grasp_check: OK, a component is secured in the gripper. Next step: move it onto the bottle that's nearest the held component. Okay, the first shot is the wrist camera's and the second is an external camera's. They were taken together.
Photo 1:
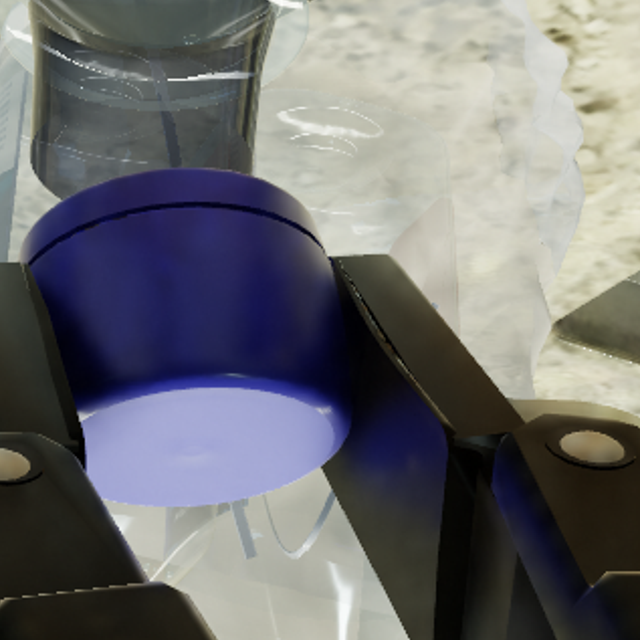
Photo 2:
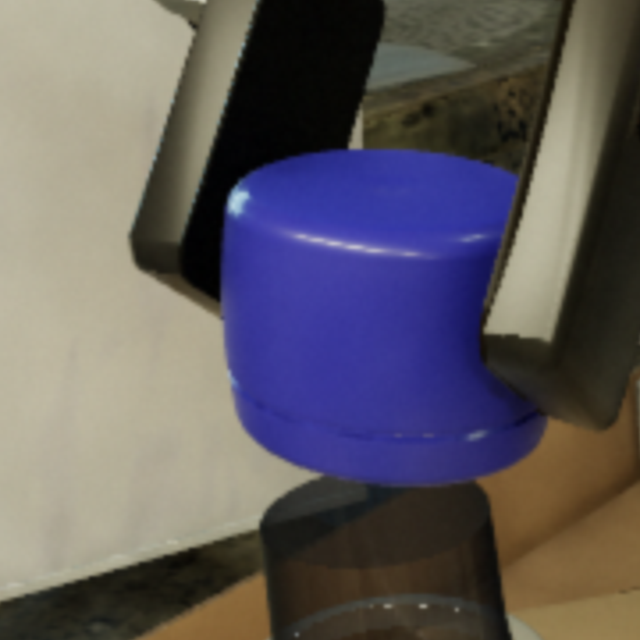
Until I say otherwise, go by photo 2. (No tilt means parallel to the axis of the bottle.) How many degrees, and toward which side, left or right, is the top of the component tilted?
9 degrees, right
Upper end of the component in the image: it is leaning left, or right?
right
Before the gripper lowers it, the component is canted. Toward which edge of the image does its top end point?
Right
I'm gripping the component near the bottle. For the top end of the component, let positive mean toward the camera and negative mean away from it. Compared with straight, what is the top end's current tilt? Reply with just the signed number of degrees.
3
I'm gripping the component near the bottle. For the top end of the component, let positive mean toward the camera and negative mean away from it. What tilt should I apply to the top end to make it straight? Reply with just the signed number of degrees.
-3
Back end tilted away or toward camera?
toward
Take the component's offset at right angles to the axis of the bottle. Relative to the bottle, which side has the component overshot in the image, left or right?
Right
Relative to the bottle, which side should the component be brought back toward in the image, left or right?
Left
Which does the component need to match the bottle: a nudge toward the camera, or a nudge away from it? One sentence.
It needs a nudge away from the camera.
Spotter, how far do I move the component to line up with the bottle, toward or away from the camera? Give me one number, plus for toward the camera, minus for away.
-1.0 mm
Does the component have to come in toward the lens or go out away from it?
out
